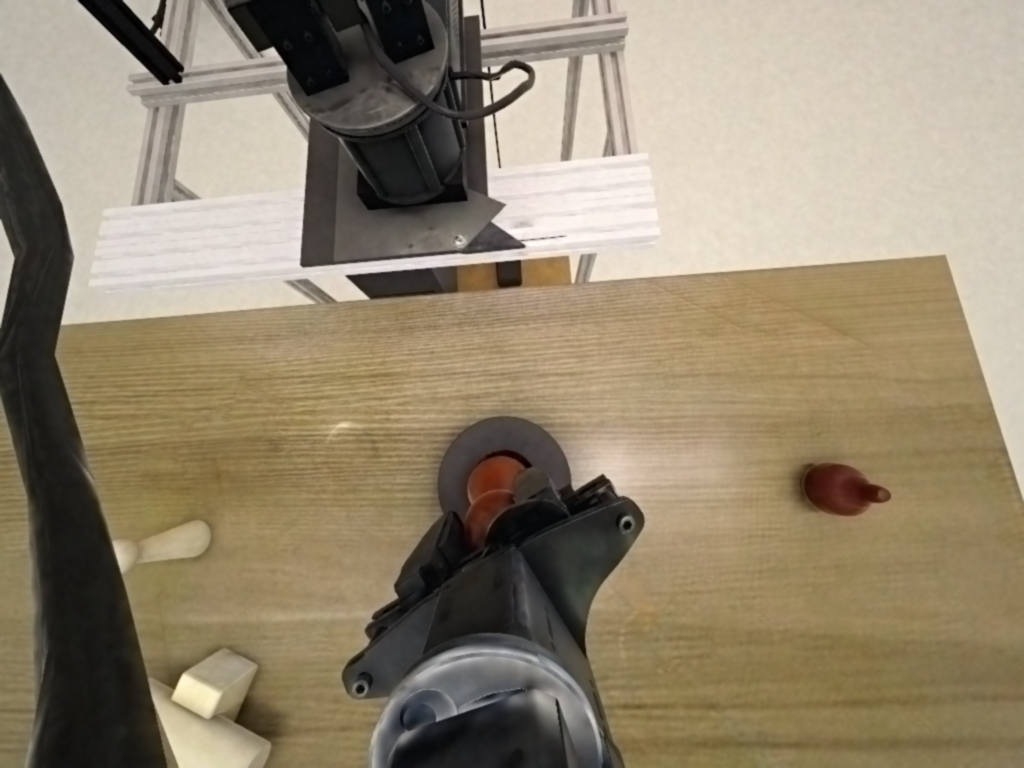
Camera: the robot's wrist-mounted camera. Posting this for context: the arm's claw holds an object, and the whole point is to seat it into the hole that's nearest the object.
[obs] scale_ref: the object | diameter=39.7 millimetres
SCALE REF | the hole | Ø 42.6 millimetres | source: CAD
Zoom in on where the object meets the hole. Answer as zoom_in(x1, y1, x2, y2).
zoom_in(430, 400, 590, 560)
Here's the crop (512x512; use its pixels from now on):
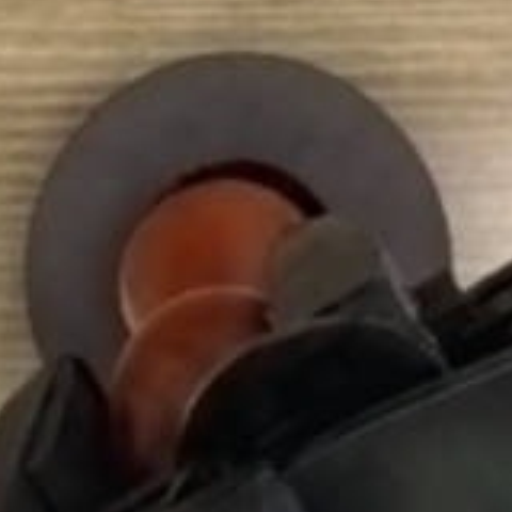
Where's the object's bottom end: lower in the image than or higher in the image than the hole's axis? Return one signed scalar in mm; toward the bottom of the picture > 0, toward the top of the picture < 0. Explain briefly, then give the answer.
Leading end at (225, 282), hole at (236, 266)
Gap along the axis ≈ 12.2 mm
Pushed straight in, it lands at (231, 276)
Its miss has a component of 9.4 px toward the bottom of the picture
Scale that way ≈ 5.13 px/mm
Offset = 9.4 / 5.13 = 1.8 mm
So: 1.8
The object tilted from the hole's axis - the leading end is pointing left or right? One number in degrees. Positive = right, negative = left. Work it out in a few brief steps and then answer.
Leading end at (225, 282)
30 mm back along its center line: (224, 338)
If it were straight, that would be at (206, 300)
The difference has a component of 17.4 px right
At about 6.03 px/mm, that's 17.4 / 6.03 = 2.9 mm
Its back end leans asin(2.9 / 30) = 6° that way, so its leading end points left
So: -6
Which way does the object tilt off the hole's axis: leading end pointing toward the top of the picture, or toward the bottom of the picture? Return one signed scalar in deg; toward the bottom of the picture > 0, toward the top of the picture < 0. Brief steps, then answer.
Leading end at (225, 282)
30 mm back along its center line: (224, 338)
If it were straight, that would be at (206, 300)
The difference has a component of 38.7 px toward the bottom of the picture
At about 6.33 px/mm, that's 38.7 / 6.33 = 6.1 mm
Its back end leans asin(6.1 / 30) = 12° that way, so its leading end points toward the top of the picture
So: -12
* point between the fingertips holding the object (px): (214, 360)
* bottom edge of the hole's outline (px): (235, 378)
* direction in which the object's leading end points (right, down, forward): [-0.03, -0.01, 1.00]
